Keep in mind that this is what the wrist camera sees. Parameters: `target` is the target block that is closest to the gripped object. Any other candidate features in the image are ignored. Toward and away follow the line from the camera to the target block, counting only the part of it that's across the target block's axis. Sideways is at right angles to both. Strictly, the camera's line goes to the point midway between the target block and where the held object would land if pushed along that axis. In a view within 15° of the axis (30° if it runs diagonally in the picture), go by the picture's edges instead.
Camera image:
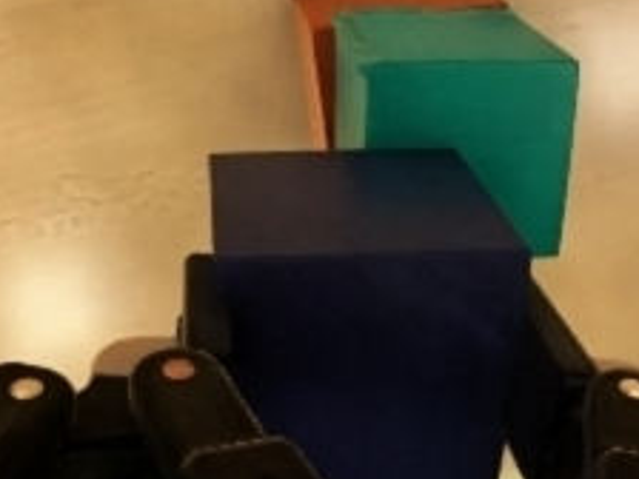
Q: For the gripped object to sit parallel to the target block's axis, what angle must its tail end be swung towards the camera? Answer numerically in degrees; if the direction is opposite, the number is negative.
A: -1

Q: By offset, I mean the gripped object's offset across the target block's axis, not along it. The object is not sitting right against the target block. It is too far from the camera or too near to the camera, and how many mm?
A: Too far from the camera, by 6.2 mm.

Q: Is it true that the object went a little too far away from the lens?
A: Yes

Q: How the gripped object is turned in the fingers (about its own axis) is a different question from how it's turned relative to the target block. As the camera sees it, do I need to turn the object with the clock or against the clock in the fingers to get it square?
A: with

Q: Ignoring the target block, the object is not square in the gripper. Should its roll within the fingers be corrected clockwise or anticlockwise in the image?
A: Clockwise

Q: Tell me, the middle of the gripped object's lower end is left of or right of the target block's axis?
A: left

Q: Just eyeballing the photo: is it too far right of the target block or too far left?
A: It's too far left.

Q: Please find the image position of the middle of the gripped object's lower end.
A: (332, 261)

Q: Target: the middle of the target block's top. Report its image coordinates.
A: (467, 165)

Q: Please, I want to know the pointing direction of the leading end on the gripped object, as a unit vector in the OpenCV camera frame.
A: [0.02, -0.47, 0.88]

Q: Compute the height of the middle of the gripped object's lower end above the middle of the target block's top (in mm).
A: 1.9 mm

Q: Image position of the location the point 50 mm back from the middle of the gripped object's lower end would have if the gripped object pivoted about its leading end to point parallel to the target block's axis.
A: (368, 400)

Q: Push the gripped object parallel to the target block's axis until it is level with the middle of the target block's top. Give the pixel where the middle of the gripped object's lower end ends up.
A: (331, 257)

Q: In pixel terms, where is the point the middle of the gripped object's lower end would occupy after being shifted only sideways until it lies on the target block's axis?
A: (469, 168)
